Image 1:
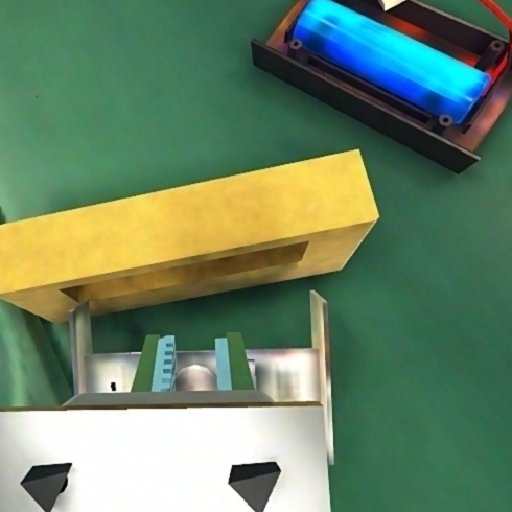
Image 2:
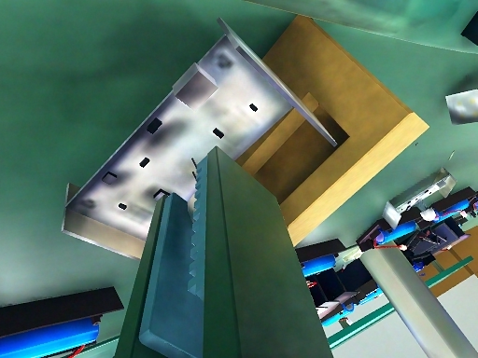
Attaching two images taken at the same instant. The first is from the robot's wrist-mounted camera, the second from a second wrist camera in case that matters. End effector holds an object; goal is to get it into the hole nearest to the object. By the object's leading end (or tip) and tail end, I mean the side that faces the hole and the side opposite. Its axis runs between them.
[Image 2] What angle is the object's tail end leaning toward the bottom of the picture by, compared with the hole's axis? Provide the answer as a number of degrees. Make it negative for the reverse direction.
-20
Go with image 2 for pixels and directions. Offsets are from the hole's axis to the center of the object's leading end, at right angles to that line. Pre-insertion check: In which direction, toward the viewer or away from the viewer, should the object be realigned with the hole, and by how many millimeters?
Away from the viewer, 1.0 mm
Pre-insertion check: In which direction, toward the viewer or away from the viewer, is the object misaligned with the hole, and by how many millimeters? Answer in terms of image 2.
Toward the viewer, 1.0 mm
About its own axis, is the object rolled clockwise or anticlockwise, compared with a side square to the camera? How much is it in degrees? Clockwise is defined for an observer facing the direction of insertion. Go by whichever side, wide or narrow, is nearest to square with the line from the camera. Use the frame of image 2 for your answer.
clockwise, 25°
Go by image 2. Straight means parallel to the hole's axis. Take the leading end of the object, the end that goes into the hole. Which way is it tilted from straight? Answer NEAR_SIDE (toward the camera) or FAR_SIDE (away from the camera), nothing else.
NEAR_SIDE
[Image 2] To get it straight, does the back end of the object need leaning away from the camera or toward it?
Toward the camera
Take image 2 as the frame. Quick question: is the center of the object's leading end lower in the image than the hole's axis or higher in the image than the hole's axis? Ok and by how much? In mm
lower, 3.5 mm
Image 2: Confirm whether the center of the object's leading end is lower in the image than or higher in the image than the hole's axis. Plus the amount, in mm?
lower, 3.5 mm
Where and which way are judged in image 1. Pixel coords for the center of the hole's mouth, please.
[184, 274]
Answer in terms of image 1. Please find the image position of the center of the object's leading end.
[195, 300]
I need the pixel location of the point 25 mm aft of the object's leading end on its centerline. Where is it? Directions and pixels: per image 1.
[200, 386]
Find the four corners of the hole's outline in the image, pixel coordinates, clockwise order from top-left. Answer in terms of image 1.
[58, 289], [309, 240], [301, 261], [79, 303]
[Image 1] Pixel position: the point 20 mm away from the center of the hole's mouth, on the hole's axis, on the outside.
[196, 341]
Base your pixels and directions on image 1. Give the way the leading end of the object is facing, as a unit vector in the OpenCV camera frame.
[-0.06, -1.00, -0.06]
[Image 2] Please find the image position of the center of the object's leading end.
[243, 195]
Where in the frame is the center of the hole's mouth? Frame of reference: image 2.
[257, 187]
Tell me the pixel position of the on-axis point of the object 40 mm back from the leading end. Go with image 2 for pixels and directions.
[148, 134]
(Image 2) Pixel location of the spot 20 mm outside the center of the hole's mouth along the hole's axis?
[220, 181]
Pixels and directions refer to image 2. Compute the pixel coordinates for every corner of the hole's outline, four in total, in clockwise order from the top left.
[308, 92], [349, 136], [213, 269], [189, 224]
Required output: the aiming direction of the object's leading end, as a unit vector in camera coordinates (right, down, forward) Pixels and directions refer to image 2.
[0.66, 0.44, 0.61]
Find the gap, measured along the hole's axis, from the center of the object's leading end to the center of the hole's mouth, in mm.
8.8 mm
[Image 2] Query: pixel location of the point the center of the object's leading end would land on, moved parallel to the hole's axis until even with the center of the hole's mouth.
[258, 196]
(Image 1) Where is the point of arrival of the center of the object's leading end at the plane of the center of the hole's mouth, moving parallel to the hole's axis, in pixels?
[189, 271]
